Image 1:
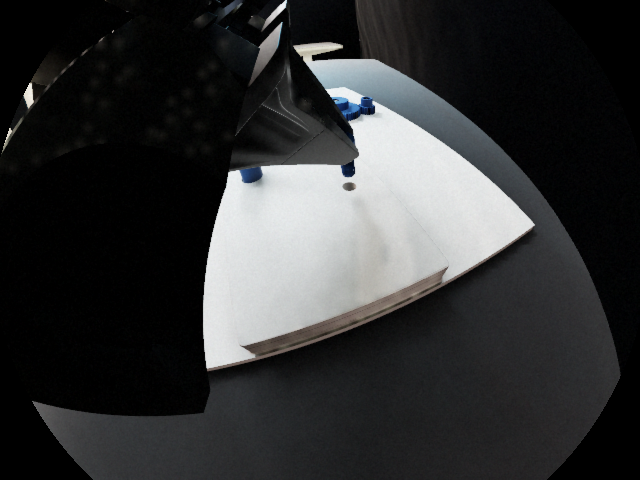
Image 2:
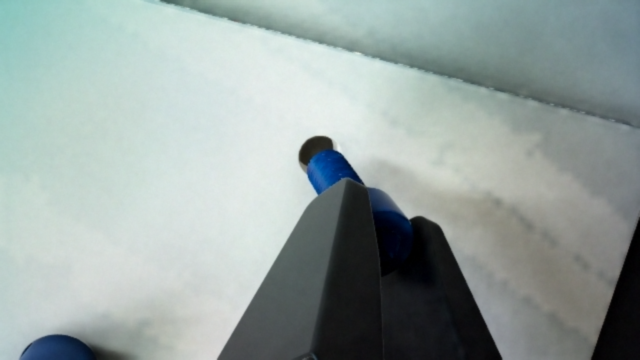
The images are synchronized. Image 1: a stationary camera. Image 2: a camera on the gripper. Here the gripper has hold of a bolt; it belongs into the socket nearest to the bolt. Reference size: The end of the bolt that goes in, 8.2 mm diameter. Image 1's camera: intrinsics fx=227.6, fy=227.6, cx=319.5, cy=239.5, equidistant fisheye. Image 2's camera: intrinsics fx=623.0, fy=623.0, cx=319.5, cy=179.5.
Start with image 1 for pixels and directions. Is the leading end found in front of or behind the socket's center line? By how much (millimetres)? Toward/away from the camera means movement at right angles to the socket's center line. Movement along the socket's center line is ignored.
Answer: 0.2 mm in front
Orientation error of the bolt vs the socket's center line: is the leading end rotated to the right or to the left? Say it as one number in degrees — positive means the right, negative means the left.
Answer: 6
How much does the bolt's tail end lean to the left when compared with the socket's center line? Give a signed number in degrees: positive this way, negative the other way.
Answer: 6
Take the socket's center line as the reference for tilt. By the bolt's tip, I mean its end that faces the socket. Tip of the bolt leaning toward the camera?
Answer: No
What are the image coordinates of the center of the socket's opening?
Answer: (349, 186)
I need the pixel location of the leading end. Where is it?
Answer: (348, 172)
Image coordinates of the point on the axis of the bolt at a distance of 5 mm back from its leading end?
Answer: (347, 167)
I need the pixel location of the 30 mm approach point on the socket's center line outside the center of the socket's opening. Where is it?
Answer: (349, 144)
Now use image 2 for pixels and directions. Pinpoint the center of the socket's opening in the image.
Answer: (320, 157)
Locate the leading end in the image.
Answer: (325, 167)
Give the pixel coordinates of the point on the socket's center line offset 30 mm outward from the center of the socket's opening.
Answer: (339, 184)
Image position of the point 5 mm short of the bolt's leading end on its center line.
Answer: (333, 178)
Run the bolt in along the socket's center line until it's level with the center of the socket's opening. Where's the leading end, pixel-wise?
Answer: (320, 159)
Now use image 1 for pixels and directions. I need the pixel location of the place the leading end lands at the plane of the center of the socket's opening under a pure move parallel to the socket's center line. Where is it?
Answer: (348, 186)
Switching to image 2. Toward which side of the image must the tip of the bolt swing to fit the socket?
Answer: Right
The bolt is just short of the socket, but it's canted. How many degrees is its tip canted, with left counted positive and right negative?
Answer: +10°
